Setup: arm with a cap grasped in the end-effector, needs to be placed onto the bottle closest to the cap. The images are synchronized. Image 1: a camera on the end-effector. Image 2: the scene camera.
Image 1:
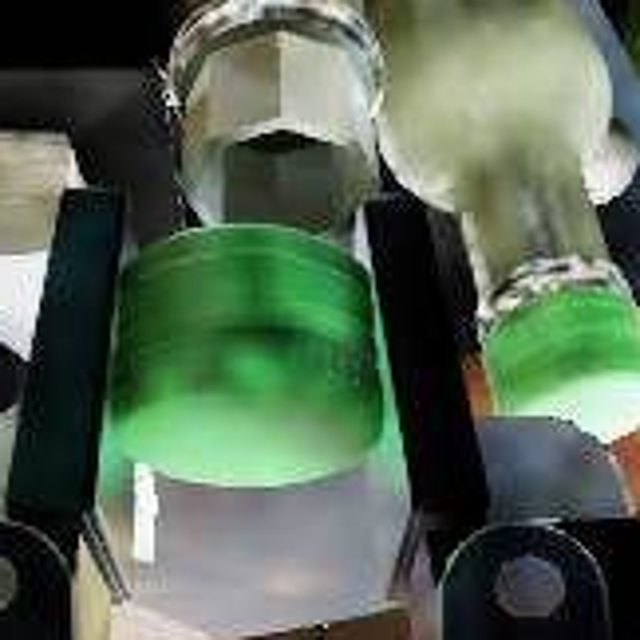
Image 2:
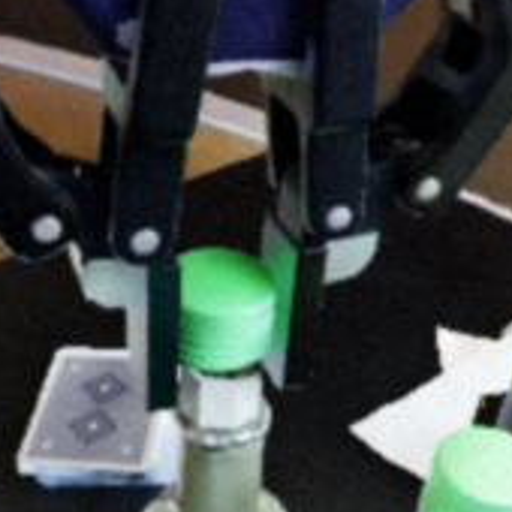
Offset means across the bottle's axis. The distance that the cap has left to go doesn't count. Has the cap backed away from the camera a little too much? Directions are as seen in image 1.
Yes

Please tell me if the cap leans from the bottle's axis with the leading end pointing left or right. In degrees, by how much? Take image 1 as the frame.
0°

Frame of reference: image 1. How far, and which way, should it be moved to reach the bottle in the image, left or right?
4.0 mm right

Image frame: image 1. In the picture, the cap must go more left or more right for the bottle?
More right

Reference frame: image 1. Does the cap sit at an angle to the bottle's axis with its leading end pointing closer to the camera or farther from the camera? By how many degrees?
5° closer

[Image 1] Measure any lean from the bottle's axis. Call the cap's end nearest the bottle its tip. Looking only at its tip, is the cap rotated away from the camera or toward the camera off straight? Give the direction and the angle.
Toward the camera, 5°
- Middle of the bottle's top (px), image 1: (281, 189)
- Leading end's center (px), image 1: (244, 288)
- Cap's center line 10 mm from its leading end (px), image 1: (245, 376)
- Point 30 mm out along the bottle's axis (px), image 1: (295, 447)
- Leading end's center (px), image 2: (213, 338)
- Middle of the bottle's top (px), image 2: (222, 357)
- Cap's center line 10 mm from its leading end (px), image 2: (216, 303)
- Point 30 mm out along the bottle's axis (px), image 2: (228, 248)
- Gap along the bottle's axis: 0.0094 m
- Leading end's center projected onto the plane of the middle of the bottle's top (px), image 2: (211, 371)
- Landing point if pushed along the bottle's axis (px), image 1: (244, 218)
